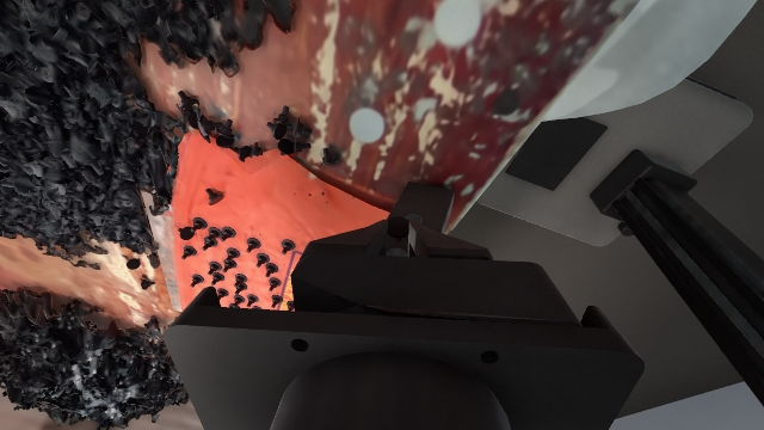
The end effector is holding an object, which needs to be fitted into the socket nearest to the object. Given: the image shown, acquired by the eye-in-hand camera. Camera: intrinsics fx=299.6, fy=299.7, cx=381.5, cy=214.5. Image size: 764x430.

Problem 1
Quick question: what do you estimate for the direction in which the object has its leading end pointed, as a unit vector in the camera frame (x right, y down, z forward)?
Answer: [0.02, 0.64, 0.77]

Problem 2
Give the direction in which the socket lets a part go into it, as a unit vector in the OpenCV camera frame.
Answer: [0.00, 0.78, 0.62]

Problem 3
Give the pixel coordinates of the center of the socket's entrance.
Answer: (396, 255)

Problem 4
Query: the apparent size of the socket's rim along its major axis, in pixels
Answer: 19

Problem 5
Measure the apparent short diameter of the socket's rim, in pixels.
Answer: 13

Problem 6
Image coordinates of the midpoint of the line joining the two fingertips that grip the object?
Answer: (398, 230)

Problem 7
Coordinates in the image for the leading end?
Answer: (397, 240)

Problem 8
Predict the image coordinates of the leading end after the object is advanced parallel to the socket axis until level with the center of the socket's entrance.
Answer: (397, 258)

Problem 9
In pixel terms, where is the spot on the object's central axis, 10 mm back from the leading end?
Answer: (398, 229)

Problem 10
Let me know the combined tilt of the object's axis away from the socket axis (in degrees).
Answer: 12
